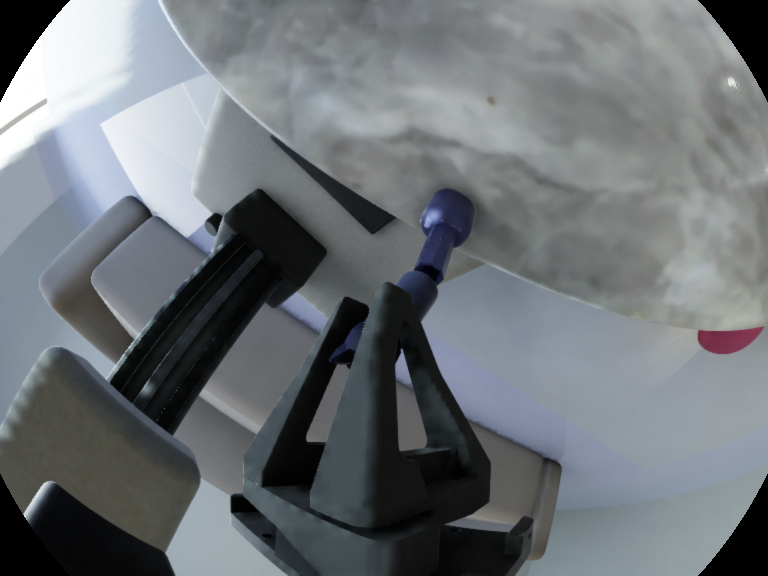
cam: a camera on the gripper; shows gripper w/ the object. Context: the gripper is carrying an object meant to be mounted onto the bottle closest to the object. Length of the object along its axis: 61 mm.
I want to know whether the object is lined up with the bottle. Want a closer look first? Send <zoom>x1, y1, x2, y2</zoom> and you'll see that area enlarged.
<zoom>370, 220, 470, 320</zoom>
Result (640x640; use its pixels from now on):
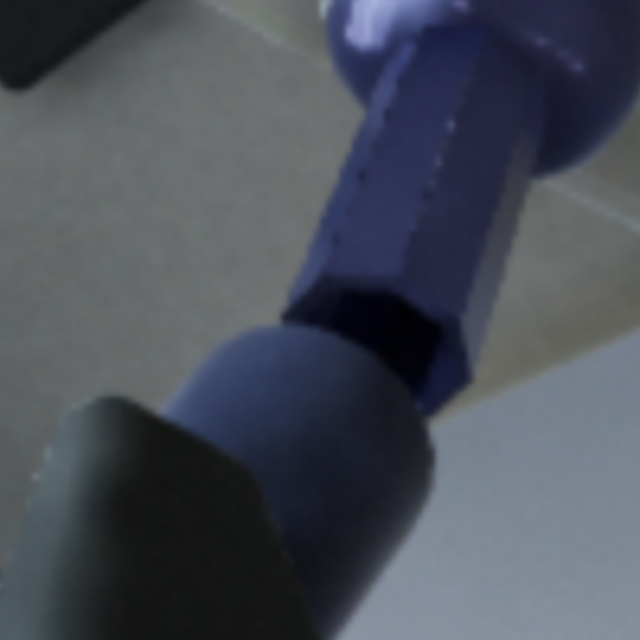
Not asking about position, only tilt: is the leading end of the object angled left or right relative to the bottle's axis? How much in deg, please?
Right, 9 deg
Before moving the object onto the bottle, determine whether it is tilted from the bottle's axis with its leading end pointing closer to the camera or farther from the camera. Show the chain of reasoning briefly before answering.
Leading end at (309, 442)
10 mm back along its center line: (257, 511)
If it were straight, that would be at (271, 537)
The difference has a component of 15.8 px closer to the camera
At about 8.74 px/mm, that's 15.8 / 8.74 = 1.8 mm
Its back end leans asin(1.8 / 10) = 10° that way, so its leading end points farther from the camera
Final answer: Farther
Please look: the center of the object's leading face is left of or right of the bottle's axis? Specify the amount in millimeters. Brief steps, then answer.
Leading end at (309, 442), bottle at (374, 350)
Gap along the axis ≈ 9.8 mm
Pushed straight on, it lands at (343, 358)
Its miss has a component of 26.4 px left
Scale that way ≈ 12.56 px/mm
Offset = 26.4 / 12.56 = 2.1 mm
Final answer: Left, 2.1 mm
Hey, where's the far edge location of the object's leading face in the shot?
(268, 537)
